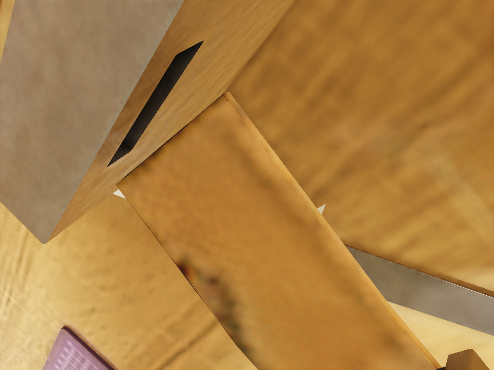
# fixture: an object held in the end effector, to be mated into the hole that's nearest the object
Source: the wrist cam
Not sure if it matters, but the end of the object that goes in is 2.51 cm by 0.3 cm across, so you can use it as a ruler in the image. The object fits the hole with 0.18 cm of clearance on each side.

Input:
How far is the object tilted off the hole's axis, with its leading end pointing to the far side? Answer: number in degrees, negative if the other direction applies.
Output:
0
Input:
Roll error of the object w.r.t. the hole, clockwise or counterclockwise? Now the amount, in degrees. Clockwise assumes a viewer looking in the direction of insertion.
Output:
25° clockwise
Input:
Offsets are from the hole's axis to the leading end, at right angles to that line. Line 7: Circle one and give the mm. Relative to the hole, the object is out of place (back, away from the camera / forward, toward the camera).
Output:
Back, away from the camera, 4 mm
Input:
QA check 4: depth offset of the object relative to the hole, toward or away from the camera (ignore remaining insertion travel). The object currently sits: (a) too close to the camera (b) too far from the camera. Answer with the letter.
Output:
b
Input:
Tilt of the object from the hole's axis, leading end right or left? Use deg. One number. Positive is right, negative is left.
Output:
6
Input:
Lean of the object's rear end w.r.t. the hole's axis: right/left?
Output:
left
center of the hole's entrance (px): [150, 110]
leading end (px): [168, 138]
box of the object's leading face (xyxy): [114, 89, 227, 184]
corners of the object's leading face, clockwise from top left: [114, 184], [222, 89], [227, 89], [123, 180]
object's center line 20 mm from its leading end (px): [246, 235]
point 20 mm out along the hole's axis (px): [241, 204]
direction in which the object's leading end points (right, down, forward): [-0.62, -0.78, -0.03]
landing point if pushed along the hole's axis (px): [149, 118]
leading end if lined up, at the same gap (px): [170, 131]
